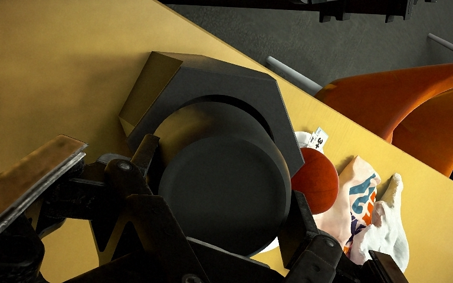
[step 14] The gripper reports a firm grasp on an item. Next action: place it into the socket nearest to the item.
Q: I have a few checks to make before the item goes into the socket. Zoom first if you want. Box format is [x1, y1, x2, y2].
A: [90, 10, 340, 260]
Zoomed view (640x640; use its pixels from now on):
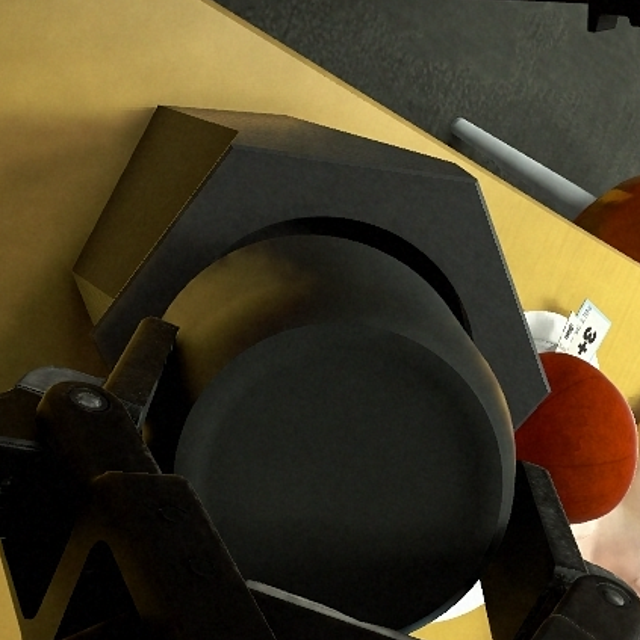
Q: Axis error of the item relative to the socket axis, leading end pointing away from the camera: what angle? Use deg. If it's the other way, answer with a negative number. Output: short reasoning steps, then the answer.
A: If it were straight, the item would be seen about 22° from end-on
It's seen about 12° from end-on
Its back end leans 22 - 12 = 10° towards the camera, so its leading end points away from the camera
Final answer: 10
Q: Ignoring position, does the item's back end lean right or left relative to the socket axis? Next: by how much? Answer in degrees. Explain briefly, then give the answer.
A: Leading end at [312, 401]
50 mm back along its center line: [329, 452]
If it were straight, that would be at [316, 499]
The difference has a component of 15.5 px right
At about 5.35 px/mm, that's 15.5 / 5.35 = 2.9 mm
Its back end leans asin(2.9 / 50) = 3° that way, so its leading end points left
Final answer: right, 3°
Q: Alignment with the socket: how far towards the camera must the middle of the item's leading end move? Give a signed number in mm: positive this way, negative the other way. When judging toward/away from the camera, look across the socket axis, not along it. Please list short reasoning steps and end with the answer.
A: Leading end at [312, 401], socket at [325, 364]
Gap along the axis ≈ 28.1 mm
Pushed straight in, it lands at [311, 362]
Its miss has a component of 2.5 px towards the camera
Scale that way ≈ 3.49 px/mm
Offset = 2.5 / 3.49 = 0.7 mm
Final answer: -0.7
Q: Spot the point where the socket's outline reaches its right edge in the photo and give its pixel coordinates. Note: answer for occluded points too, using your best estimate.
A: [476, 354]
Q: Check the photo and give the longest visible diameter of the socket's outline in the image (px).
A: 302 px
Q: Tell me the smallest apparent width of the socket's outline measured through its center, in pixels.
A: 280 px
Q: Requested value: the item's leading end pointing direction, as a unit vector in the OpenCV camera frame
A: [-0.10, -0.12, 0.99]
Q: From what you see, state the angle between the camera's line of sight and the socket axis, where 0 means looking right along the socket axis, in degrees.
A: 19°
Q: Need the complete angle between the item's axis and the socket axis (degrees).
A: 11°
